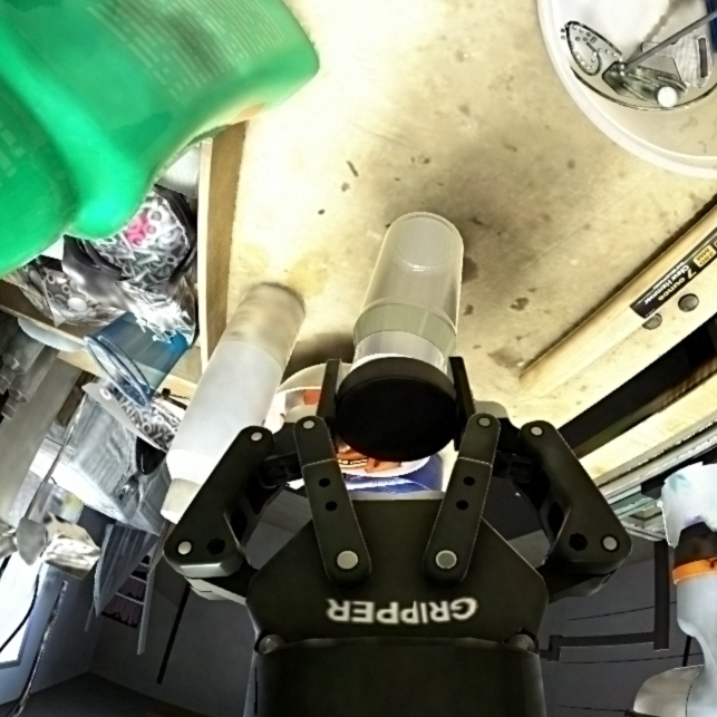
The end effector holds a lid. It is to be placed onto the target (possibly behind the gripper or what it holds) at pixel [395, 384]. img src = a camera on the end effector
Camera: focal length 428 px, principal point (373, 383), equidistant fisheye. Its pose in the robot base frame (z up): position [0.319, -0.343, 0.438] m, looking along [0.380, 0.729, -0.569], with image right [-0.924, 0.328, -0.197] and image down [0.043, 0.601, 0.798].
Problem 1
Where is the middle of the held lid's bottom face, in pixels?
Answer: (397, 404)
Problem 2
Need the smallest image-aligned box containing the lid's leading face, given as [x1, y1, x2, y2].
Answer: [337, 355, 457, 443]
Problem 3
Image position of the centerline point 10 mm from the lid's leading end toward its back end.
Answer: (396, 421)
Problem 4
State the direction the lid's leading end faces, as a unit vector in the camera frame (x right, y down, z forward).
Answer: [0.06, -0.66, 0.75]
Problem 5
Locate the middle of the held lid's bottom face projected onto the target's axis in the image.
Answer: (391, 402)
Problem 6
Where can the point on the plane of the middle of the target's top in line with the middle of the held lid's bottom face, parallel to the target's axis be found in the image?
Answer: (400, 385)
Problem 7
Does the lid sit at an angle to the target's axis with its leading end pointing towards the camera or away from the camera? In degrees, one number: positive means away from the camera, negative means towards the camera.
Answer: +14
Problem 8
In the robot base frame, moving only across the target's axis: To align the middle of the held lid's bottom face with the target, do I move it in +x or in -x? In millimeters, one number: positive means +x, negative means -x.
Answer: +2.0
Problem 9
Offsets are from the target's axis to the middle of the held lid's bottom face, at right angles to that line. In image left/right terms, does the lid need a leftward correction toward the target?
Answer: Yes
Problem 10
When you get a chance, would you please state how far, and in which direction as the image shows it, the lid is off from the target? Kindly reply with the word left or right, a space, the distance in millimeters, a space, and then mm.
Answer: right 2.2 mm
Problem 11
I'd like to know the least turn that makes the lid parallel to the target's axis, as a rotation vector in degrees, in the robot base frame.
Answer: [-10, 12, 0]
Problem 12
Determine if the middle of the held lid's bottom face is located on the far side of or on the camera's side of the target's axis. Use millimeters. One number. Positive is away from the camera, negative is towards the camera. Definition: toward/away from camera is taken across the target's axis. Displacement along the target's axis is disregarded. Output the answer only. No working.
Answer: +0.2
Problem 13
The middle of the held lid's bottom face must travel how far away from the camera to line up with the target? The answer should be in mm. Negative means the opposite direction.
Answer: -0.2
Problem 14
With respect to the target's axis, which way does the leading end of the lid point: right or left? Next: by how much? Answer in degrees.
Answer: Left, 7°
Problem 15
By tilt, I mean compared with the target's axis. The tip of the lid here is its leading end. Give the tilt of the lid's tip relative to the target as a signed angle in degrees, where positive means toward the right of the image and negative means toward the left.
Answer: -7°
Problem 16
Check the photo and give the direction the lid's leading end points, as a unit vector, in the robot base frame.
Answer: [0.20, 0.17, -0.96]
